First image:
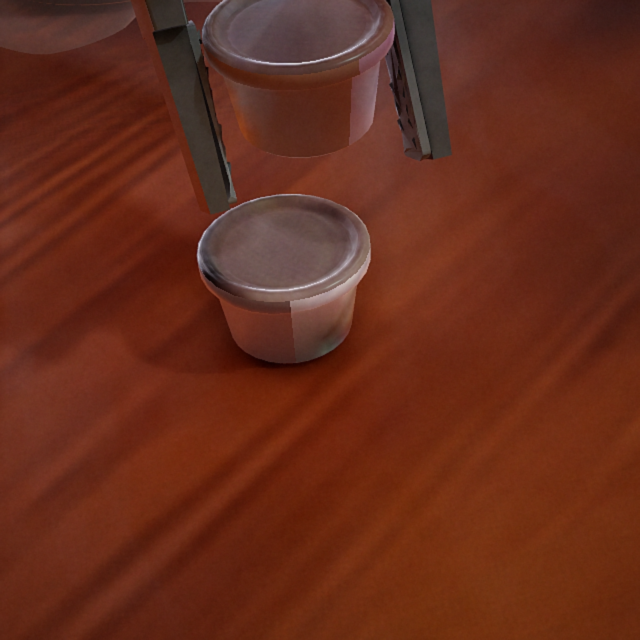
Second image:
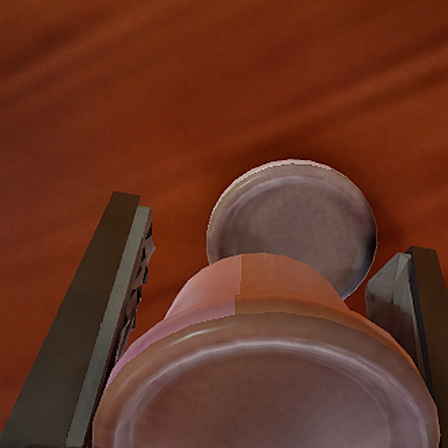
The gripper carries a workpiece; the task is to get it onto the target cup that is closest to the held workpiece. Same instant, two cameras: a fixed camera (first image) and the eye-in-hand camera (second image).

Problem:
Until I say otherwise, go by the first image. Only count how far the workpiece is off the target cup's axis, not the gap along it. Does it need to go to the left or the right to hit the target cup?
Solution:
left
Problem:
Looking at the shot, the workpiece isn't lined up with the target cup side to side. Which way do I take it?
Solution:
Left
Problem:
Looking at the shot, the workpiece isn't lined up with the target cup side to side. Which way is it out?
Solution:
Right
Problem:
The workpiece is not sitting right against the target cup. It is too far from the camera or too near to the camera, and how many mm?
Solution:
Too far from the camera, by 4.0 mm.
